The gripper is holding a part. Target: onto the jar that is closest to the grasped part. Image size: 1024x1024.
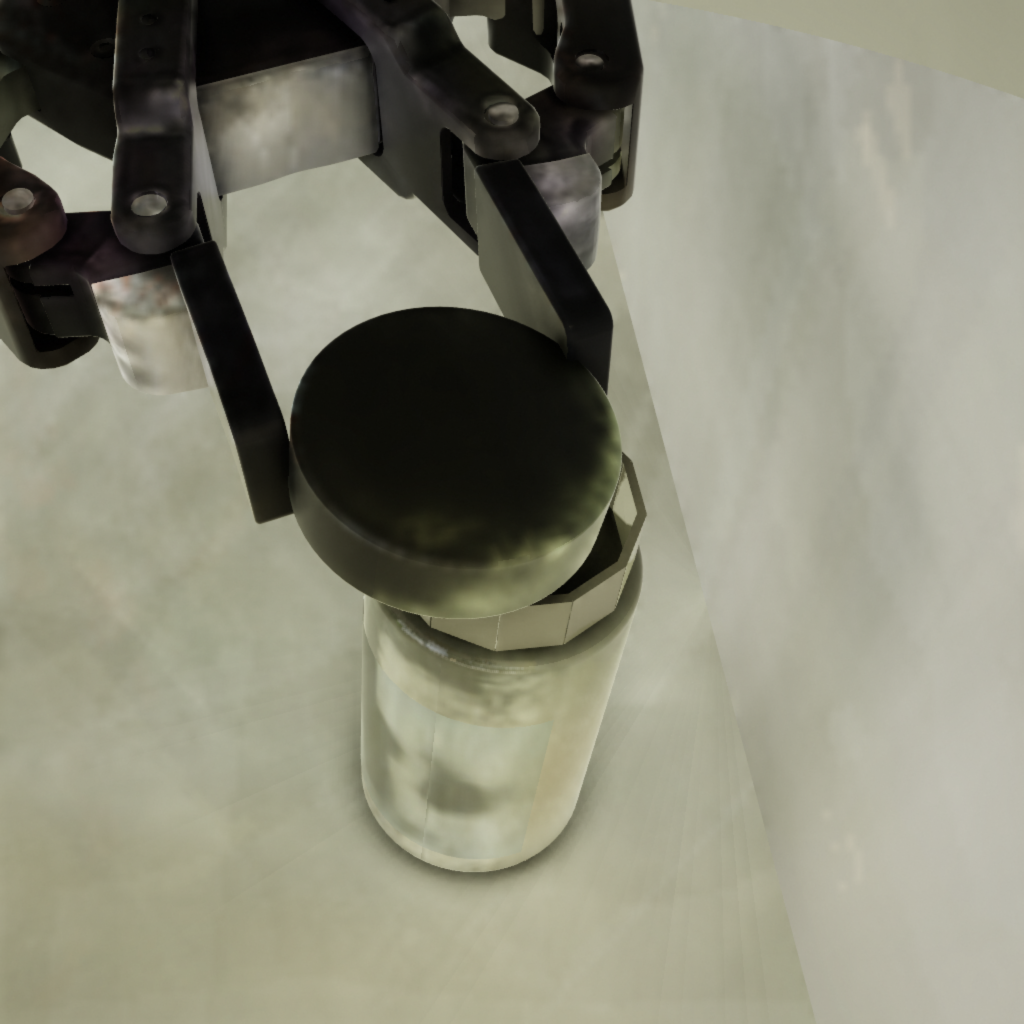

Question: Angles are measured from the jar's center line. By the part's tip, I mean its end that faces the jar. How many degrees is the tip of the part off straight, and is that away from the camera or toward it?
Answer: 2°, away from the camera
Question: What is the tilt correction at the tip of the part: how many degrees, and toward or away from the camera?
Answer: 2° toward the camera
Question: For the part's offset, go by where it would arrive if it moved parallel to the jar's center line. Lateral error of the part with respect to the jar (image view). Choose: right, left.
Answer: Left
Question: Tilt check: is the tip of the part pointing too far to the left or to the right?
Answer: left
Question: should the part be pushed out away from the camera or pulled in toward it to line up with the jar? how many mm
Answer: pushed out away from the camera, 3.2 mm
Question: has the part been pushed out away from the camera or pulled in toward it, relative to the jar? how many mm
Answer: pulled in toward the camera, 3.2 mm
